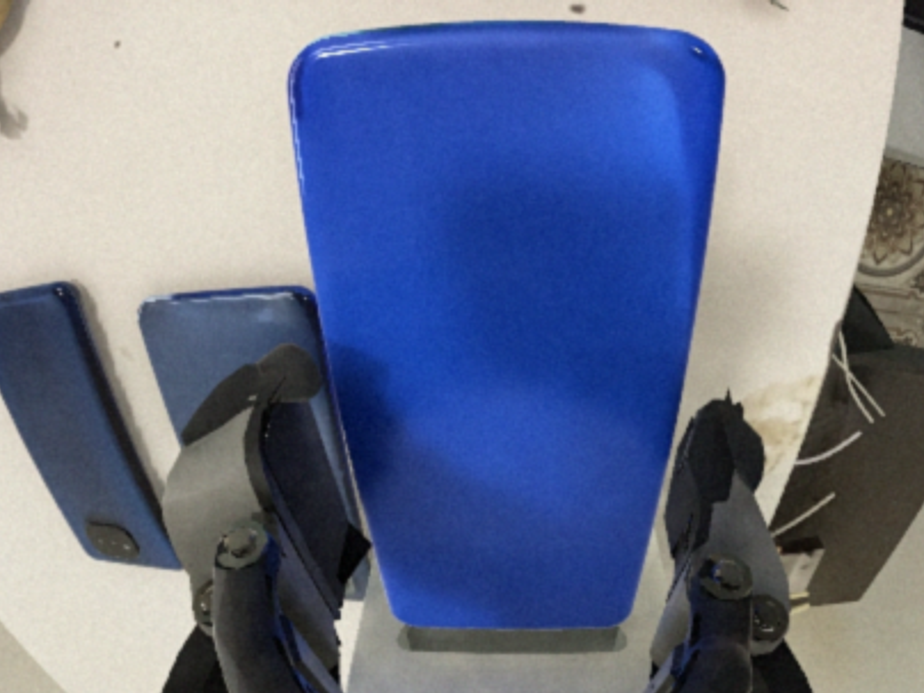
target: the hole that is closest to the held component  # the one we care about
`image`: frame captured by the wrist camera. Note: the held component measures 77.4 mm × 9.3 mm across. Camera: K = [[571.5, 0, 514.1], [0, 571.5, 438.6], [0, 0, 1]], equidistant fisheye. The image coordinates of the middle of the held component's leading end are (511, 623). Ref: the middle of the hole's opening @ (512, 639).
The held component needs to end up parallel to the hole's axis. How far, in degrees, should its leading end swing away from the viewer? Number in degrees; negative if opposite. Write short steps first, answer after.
Leading end at (511, 623)
50 mm back along its center line: (509, 518)
If it were straight, that would be at (511, 515)
The difference has a component of 2.8 px toward the viewer
At about 2.68 px/mm, that's 2.8 / 2.68 = 1.0 mm
Its tail end leans asin(1.0 / 50) = 1° that way, so its leading end points away from the viewer
=> -1

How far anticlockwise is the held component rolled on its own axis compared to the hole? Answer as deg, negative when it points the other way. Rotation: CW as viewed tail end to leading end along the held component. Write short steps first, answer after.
Across its leading end, its midline runs from (406, 620) to (615, 622)
Matched to the hole, that would run from (406, 621) to (615, 621)
So it's rolled about 1° clockwise
=> -1

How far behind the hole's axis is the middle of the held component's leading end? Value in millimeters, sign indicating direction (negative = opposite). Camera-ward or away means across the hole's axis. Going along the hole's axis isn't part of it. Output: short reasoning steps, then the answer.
Leading end at (511, 623), hole at (512, 639)
Gap along the axis ≈ 12.1 mm
Pushed straight in, it lands at (510, 643)
Its miss has a component of 4.0 px toward the viewer
Scale that way ≈ 2.41 px/mm
Offset = 4.0 / 2.41 = 1.7 mm
=> -1.7

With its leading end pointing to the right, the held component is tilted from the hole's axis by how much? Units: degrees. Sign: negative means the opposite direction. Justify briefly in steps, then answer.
Leading end at (511, 623)
50 mm back along its center line: (509, 518)
If it were straight, that would be at (511, 515)
The difference has a component of 2.3 px to the left
At about 3.81 px/mm, that's 2.3 / 3.81 = 0.6 mm
Its tail end leans asin(0.6 / 50) = 1° that way, so its leading end points to the right
=> 1
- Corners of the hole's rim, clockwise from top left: (399, 622), (624, 623), (629, 651), (395, 650)
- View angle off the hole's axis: 33°
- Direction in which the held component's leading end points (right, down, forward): [0.00, 0.79, 0.62]
